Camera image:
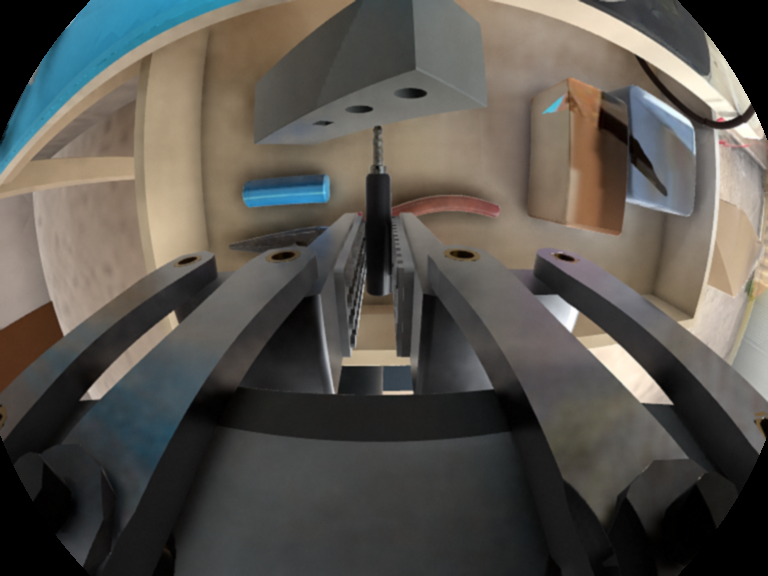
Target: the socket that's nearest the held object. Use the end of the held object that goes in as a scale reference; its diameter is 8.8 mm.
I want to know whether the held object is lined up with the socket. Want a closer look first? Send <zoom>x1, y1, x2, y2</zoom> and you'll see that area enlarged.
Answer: <zoom>280, 70, 440, 230</zoom>
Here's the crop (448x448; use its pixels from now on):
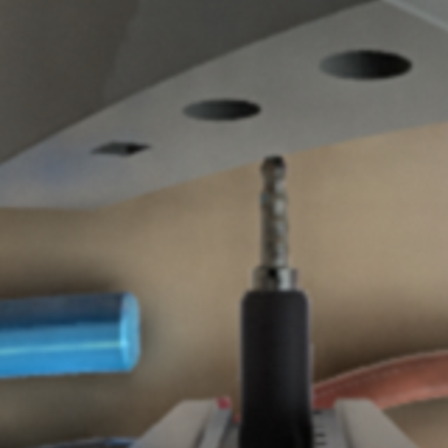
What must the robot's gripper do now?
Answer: Tilt the held object's tail end 4° towards the camera, pivoting on its leading end. Shift the held object 0.006 m left and 0.001 m towards the camera. Then push it straight in.
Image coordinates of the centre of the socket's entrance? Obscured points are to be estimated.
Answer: [221, 110]
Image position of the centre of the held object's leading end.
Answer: [273, 155]
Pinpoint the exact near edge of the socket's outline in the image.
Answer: [220, 99]
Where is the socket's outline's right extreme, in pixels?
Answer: [261, 109]
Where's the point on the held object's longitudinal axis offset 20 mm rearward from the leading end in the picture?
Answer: [274, 312]
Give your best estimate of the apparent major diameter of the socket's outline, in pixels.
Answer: 79
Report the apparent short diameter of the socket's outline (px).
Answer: 21
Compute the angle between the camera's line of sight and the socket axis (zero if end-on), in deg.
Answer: 73
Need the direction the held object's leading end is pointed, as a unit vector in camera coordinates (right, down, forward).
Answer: [-0.01, -0.92, -0.40]
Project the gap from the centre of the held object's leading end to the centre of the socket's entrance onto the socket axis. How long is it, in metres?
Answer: 0.006 m
